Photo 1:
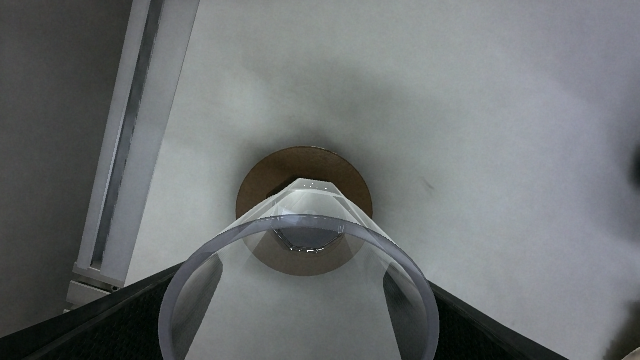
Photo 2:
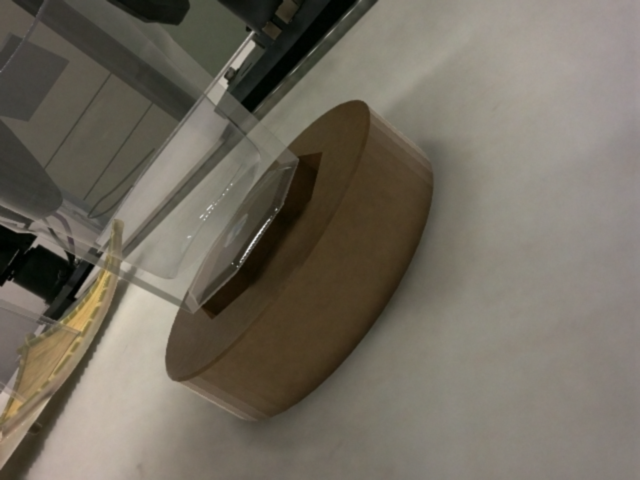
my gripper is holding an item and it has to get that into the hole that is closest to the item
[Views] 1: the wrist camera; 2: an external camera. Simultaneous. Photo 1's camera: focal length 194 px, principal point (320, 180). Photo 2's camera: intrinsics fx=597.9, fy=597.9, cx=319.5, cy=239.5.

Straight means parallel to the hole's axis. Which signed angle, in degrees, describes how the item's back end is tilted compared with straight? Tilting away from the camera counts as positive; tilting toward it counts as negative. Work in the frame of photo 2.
+2°
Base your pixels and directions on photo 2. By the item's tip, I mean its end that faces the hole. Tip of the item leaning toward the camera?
Yes
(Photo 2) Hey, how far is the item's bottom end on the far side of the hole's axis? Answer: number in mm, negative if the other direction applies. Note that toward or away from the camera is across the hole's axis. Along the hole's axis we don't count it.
+1.5
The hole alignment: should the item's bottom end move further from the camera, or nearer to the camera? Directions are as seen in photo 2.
nearer
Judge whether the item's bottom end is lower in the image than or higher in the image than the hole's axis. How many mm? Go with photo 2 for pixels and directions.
lower, 3.1 mm
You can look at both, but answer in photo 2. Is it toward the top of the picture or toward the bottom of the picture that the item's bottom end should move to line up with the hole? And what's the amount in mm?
up, 3.1 mm
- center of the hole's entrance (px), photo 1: (304, 215)
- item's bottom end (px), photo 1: (309, 217)
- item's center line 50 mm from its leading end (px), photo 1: (306, 274)
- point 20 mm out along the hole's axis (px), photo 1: (302, 229)
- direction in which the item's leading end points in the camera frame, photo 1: [-0.02, -0.22, 0.98]
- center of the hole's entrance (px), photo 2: (258, 231)
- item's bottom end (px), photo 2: (240, 233)
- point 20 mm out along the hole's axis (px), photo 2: (193, 187)
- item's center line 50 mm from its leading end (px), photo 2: (68, 112)
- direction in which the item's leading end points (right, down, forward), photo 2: [0.77, 0.56, 0.30]
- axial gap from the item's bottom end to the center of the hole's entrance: 3.3 mm
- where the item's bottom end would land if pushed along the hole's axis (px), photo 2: (250, 240)
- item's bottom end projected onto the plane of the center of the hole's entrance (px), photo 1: (310, 215)
